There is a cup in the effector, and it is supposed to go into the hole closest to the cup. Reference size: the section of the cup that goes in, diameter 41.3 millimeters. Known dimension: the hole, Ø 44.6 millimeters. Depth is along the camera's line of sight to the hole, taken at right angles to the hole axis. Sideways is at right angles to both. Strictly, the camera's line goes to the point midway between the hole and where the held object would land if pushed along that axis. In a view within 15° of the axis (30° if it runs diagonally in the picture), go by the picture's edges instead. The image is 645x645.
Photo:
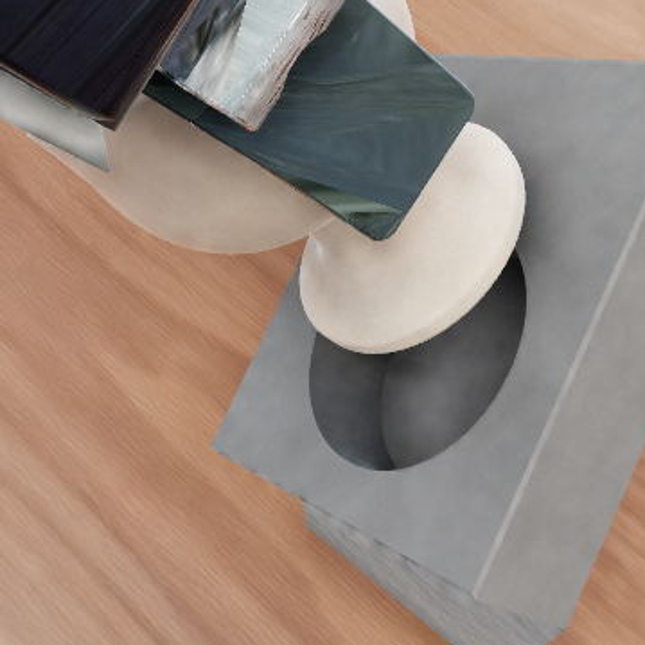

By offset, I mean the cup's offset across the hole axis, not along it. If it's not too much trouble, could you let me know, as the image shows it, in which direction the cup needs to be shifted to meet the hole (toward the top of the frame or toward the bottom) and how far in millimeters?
Toward the bottom of the frame, 13.0 mm
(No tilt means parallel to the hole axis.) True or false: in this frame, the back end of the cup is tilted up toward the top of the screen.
True
